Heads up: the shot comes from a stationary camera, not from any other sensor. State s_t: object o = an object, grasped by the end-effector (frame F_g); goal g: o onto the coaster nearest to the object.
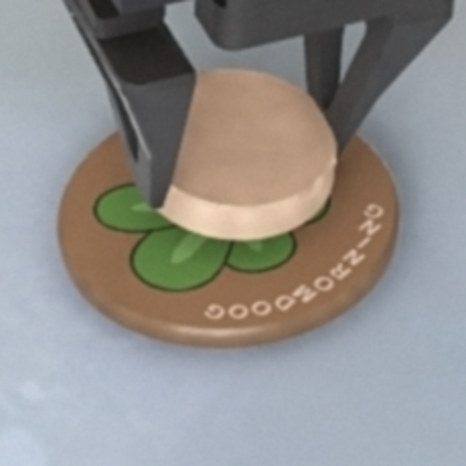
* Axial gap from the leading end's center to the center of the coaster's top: 0.006 m
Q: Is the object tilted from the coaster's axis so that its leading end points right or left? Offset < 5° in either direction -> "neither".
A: Left
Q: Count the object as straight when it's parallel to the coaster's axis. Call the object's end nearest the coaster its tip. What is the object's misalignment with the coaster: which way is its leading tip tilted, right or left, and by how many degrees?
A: Left, 6.3 degrees
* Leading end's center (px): (234,171)
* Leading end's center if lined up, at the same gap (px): (227,194)
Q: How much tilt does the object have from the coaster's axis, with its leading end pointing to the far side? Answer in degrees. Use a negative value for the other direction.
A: 2.6
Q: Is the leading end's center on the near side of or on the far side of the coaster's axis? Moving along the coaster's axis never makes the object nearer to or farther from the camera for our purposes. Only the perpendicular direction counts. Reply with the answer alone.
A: Far side
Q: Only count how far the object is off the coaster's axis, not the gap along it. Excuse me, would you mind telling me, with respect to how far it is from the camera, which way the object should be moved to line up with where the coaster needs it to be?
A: Nearer the camera
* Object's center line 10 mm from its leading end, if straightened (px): (232,145)
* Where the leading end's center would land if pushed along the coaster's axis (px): (234,186)
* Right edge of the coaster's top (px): (399,198)
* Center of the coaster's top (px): (228,209)
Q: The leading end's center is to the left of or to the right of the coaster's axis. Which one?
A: Right
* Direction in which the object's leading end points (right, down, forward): [-0.12, 0.73, 0.67]
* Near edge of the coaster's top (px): (235,330)
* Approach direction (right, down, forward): [0.00, 0.76, 0.65]
